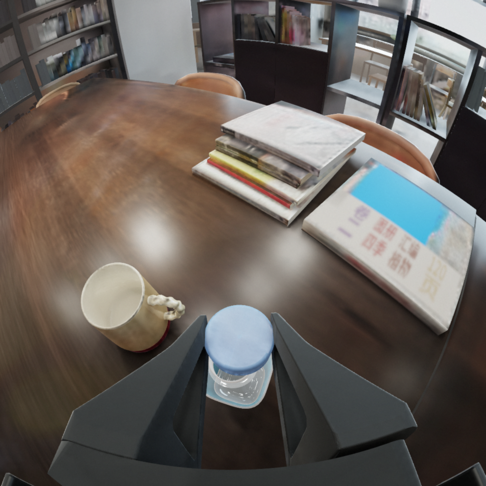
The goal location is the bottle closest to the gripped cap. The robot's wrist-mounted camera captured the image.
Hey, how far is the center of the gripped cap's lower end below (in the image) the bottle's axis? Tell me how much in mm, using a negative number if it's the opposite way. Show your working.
Lower end at (239, 344), bottle at (230, 359)
Gap along the axis ≈ 27.1 mm
Pushed straight on, it lands at (241, 355)
Its miss has a component of 4.5 px toward the top of the picture
Scale that way ≈ 1.64 px/mm
Offset = 4.5 / 1.64 = 2.7 mm
=> -2.7
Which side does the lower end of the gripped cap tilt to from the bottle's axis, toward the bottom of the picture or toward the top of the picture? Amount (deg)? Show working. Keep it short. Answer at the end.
Lower end at (239, 344)
10 mm back along its center line: (239, 339)
If it were straight, that would be at (239, 339)
The difference has a component of 0.1 px toward the top of the picture
At about 2.14 px/mm, that's 0.1 / 2.14 = 0.0 mm
Its top leans asin(0.0 / 10) = 0° that way
=> 0 degrees
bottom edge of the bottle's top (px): (230, 382)
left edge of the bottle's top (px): (207, 359)
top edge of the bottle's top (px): (231, 337)
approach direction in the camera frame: [0.02, 0.60, 0.80]
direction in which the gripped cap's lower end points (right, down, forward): [0.01, 0.60, 0.80]
